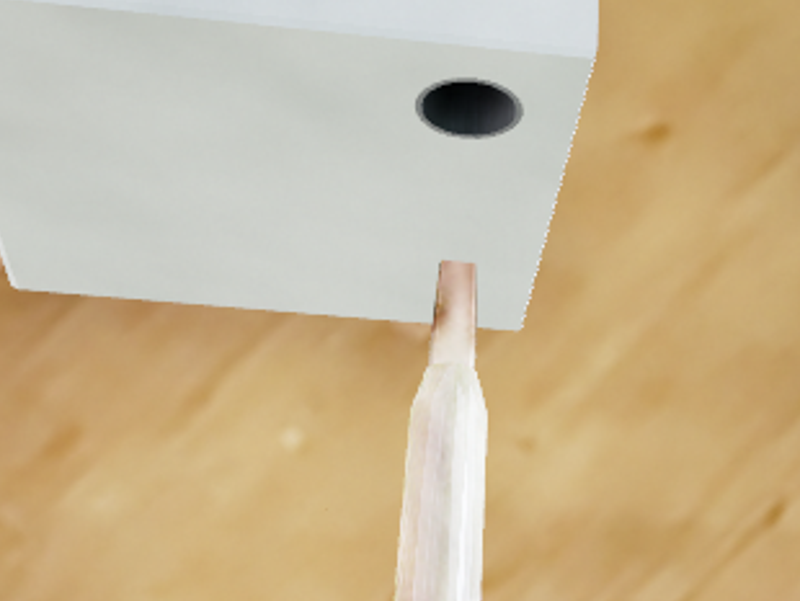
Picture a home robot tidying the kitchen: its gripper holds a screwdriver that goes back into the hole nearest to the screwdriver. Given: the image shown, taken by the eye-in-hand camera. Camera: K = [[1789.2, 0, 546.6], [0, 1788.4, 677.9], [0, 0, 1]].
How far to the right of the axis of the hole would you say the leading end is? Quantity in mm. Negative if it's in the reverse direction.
-0.3

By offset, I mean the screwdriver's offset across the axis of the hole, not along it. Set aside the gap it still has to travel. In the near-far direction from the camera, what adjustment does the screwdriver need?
Move it nearer the camera.

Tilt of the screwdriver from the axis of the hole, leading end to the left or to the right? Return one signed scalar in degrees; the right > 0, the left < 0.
1
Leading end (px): [458, 263]
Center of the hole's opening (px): [469, 109]
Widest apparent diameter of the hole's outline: 96 px
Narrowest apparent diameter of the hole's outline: 54 px
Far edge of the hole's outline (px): [467, 135]
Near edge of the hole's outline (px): [470, 81]
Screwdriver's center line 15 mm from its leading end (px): [446, 459]
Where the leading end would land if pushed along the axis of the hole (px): [463, 150]
